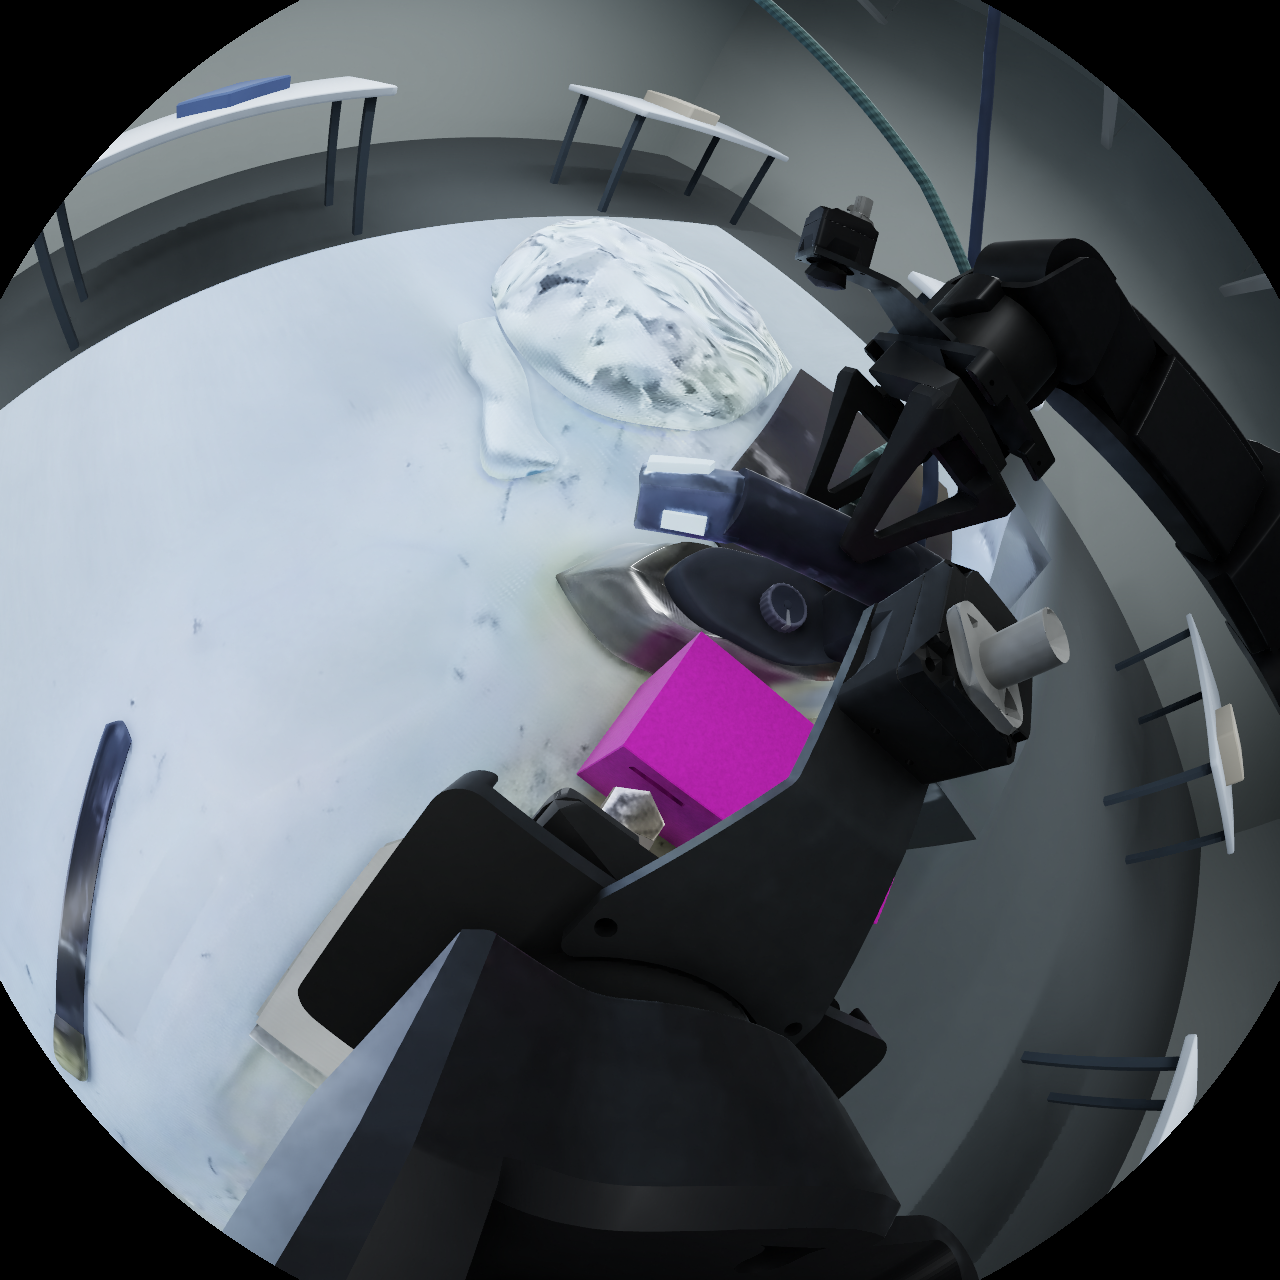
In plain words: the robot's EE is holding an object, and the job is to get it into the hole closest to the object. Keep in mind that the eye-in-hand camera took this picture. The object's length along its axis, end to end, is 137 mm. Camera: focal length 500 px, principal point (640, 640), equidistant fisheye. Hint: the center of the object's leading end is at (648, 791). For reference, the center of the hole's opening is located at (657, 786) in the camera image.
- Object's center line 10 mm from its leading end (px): (635, 812)
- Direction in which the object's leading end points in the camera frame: [0.50, -0.65, 0.57]
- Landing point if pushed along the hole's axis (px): (656, 780)
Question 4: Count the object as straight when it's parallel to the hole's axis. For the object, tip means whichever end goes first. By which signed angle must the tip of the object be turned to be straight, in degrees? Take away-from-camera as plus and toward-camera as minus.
-3°
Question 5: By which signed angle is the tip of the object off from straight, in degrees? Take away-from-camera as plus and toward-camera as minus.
+3°
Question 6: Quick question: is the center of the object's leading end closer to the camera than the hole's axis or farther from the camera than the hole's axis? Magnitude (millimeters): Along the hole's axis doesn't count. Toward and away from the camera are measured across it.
Closer, 5.5 mm
